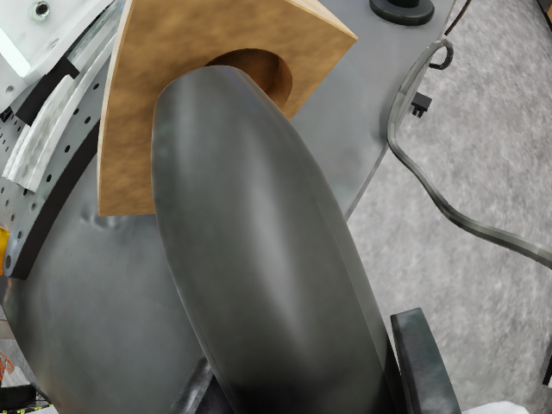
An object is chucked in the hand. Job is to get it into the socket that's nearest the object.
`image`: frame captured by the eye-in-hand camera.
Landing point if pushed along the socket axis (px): (199, 84)
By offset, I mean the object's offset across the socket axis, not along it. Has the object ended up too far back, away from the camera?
No
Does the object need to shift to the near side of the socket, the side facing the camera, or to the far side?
far
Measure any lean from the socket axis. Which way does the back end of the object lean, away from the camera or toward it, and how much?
Away from the camera, 16 degrees.
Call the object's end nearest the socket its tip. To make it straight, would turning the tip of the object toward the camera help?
No
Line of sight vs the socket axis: 44 deg
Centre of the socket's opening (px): (240, 95)
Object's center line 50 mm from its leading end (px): (275, 291)
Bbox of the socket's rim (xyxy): [185, 48, 292, 133]
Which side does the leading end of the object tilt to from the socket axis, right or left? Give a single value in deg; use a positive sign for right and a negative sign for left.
-1
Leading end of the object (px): (202, 95)
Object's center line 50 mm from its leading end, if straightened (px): (266, 296)
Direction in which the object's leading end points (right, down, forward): [-0.37, -0.92, 0.12]
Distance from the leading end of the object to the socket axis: 13.3 mm
